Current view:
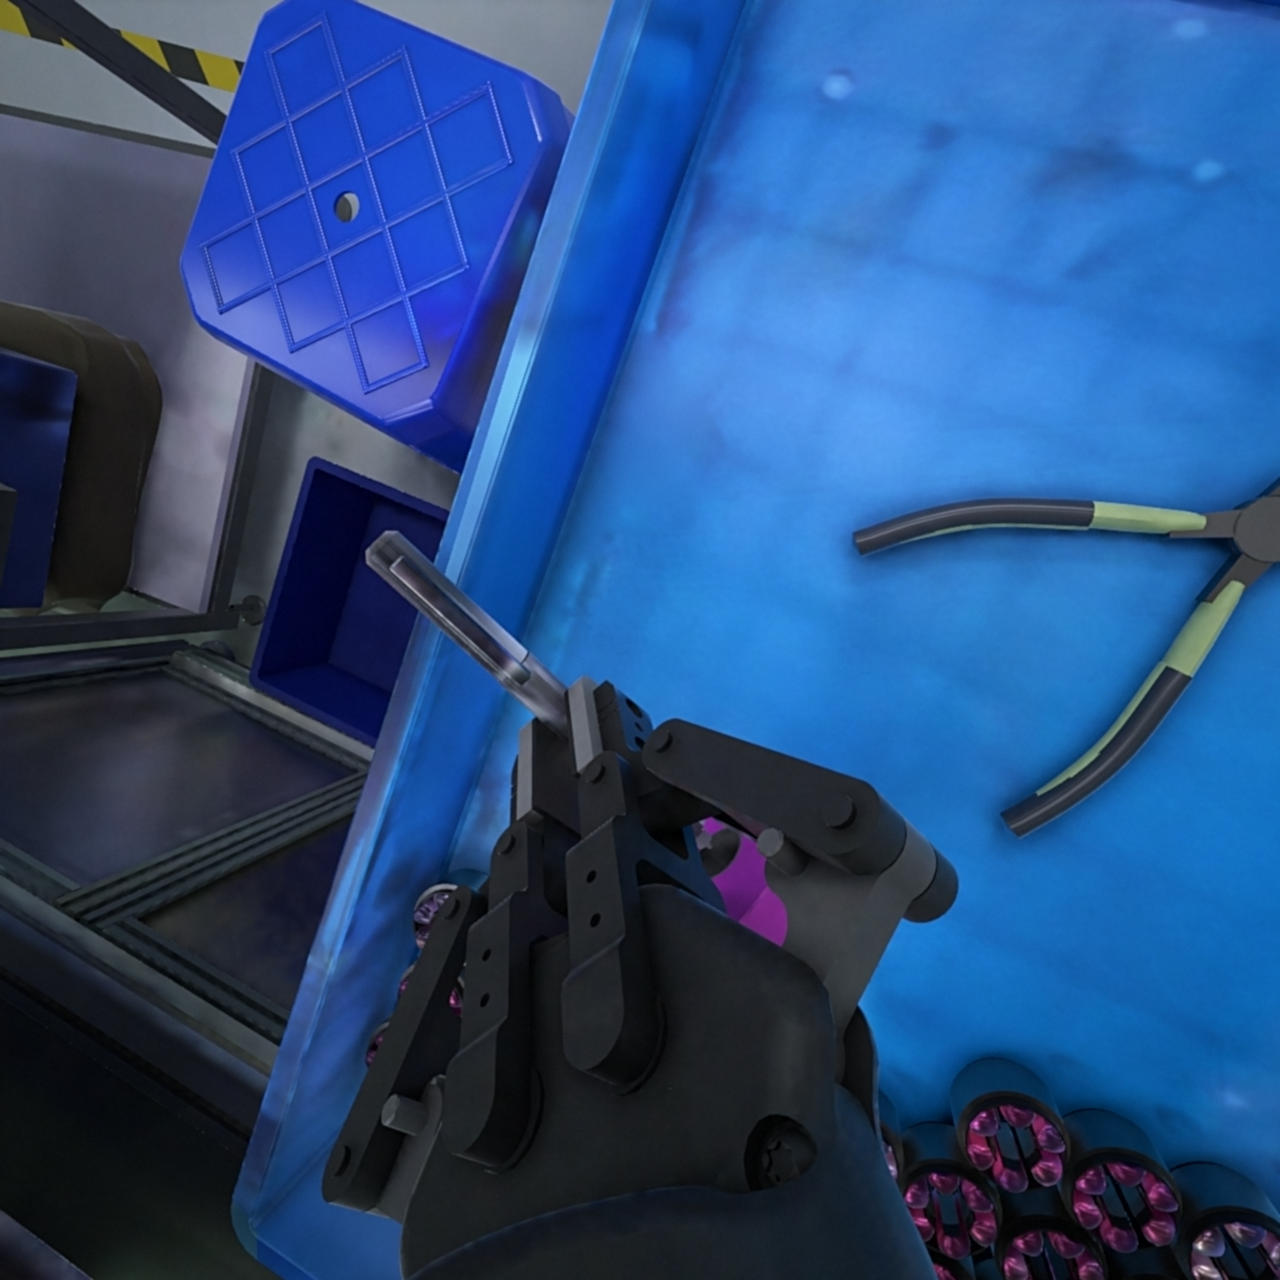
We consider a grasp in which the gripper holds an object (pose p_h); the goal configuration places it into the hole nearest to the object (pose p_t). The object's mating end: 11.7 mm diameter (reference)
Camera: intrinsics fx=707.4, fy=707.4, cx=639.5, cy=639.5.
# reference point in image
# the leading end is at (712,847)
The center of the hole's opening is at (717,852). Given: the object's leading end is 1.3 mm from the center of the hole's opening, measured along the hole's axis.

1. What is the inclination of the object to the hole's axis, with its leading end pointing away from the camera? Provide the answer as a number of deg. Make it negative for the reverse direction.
1
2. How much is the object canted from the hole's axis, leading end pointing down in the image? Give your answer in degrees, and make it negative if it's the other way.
-1
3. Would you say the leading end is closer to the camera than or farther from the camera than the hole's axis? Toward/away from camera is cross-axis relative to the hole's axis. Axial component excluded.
farther
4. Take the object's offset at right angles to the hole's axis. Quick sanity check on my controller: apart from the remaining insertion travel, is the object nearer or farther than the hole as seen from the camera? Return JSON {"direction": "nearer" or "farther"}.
{"direction": "farther"}
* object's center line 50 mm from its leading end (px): (597,743)
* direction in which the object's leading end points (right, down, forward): [0.68, 0.67, 0.30]
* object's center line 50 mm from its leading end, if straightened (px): (597,741)
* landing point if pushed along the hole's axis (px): (714,850)
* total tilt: 1°
